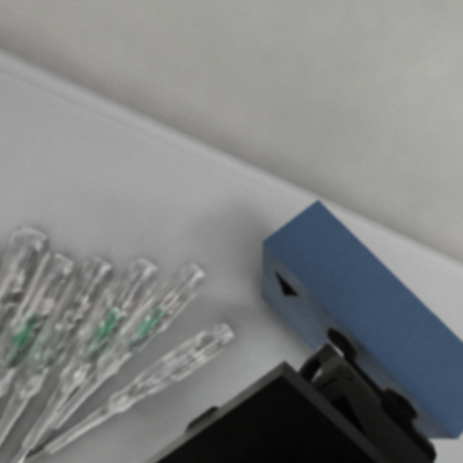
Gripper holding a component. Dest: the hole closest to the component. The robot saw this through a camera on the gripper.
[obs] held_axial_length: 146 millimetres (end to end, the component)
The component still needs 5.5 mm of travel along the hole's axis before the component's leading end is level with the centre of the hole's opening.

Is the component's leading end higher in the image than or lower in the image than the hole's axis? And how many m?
0.0002 m higher
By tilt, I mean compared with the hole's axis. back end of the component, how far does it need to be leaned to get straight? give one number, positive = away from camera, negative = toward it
-9.0°
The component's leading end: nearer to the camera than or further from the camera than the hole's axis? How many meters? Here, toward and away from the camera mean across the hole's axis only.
Unclear from this view: probably between 0.0120 m nearer and 0.0010 m nearer. A closer look or another angle would help.
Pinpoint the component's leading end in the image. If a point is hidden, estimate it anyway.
(336, 349)
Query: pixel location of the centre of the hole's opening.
(342, 344)
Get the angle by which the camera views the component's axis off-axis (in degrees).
79.8
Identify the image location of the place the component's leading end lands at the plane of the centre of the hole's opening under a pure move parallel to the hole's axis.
(343, 343)
